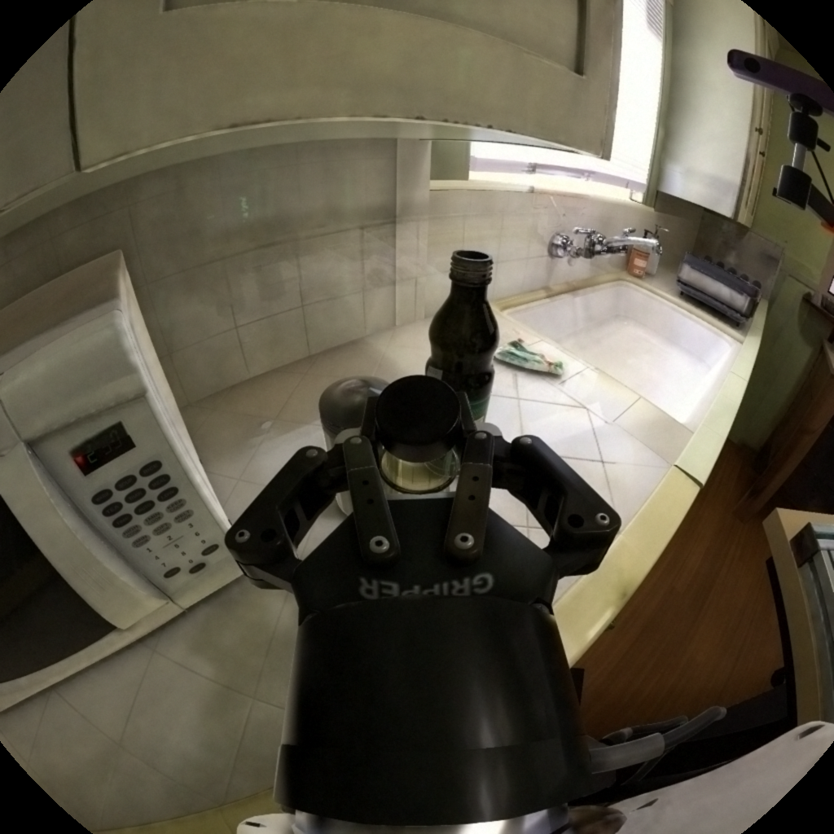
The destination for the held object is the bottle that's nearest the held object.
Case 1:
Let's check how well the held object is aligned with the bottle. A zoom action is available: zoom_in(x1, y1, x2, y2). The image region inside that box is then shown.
zoom_in(360, 340, 490, 470)
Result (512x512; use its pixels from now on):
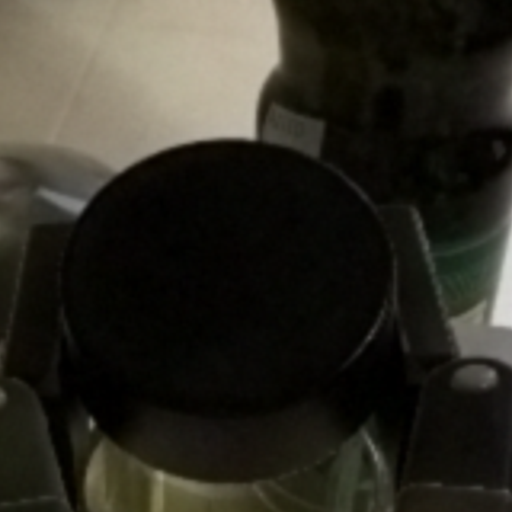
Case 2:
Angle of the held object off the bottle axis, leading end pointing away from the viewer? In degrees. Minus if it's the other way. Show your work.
Leading end at (231, 338)
10 mm back along its center line: (228, 294)
If it were straight, that would be at (233, 277)
The difference has a component of 14.6 px toward the viewer
At about 5.46 px/mm, that's 14.6 / 5.46 = 2.7 mm
Its top leans asin(2.7 / 10) = 16° that way, so its leading end points away from the viewer
=> 16
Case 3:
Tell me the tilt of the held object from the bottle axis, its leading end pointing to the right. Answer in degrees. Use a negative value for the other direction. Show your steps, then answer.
Leading end at (231, 338)
10 mm back along its center line: (228, 294)
If it were straight, that would be at (233, 277)
The difference has a component of 4.0 px to the left
At about 8.39 px/mm, that's 4.0 / 8.39 = 0.5 mm
Its top leans asin(0.5 / 10) = 3° that way, so its leading end points to the right
=> 3
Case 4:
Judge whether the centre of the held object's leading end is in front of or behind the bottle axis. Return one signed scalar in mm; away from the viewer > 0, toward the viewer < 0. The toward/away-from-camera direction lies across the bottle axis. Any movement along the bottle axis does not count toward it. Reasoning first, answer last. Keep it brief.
Leading end at (231, 338), bottle at (232, 407)
Gap along the axis ≈ 12.0 mm
Pushed straight on, it lands at (228, 406)
Its miss has a component of 0.3 px away from the viewer
Scale that way ≈ 5.47 px/mm
Offset = 0.3 / 5.47 = 0.1 mm
=> 0.1
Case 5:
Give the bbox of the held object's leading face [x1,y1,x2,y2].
[68, 208, 394, 486]
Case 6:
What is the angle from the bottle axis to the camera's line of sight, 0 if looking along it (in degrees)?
45 deg
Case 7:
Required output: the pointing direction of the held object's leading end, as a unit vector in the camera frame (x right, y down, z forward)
[0.03, 0.55, 0.84]
